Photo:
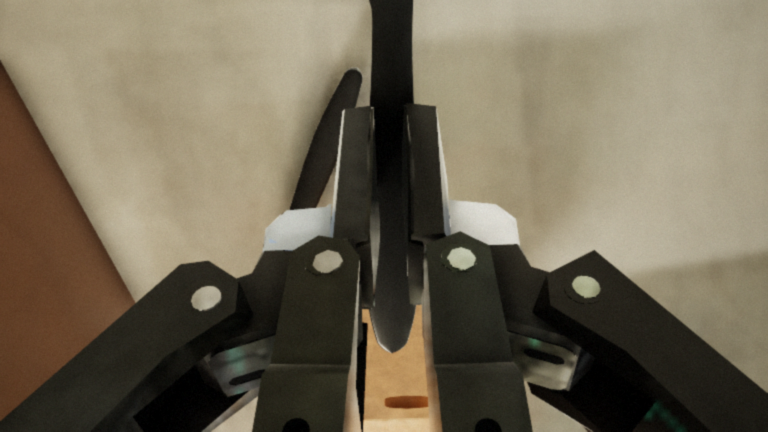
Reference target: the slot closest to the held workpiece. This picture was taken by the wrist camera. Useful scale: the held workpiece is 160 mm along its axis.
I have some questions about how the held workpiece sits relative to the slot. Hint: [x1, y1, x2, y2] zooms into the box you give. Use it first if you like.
[220, 162, 490, 432]
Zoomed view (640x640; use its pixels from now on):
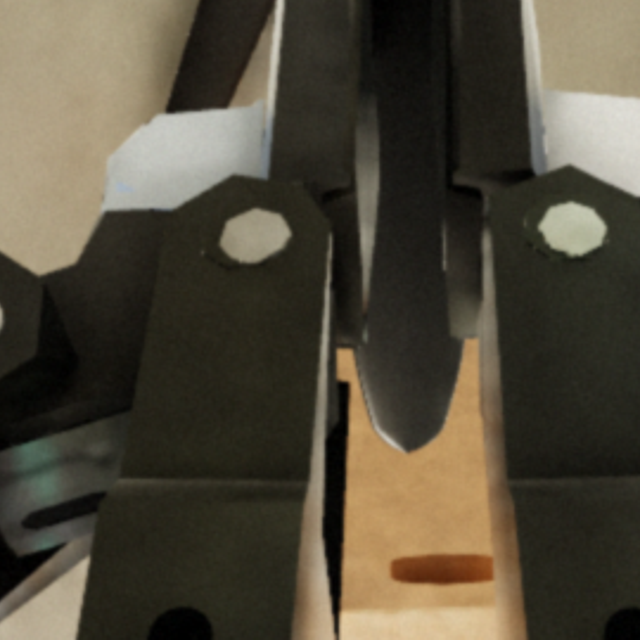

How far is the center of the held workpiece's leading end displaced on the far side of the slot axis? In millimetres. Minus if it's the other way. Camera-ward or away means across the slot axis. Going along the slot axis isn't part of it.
-8

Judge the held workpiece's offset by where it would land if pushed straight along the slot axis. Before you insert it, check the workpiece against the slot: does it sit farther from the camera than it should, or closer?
Closer

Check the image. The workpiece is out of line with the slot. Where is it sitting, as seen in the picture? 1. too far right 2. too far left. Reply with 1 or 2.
2

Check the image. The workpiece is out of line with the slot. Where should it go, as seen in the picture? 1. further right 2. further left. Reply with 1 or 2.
1

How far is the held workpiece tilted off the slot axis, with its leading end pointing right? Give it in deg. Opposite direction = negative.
-1

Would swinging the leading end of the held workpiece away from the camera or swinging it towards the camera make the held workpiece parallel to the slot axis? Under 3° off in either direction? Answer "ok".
ok

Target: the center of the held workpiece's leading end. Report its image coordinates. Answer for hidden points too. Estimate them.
(408, 445)

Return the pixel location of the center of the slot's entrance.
(447, 569)

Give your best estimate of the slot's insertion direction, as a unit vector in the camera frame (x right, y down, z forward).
[0.04, 0.84, 0.55]

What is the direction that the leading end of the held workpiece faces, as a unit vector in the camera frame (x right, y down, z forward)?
[0.02, 0.84, 0.55]

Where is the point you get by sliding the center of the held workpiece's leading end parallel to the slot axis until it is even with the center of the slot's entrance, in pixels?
(415, 619)

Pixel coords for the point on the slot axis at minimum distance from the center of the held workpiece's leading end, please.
(443, 396)
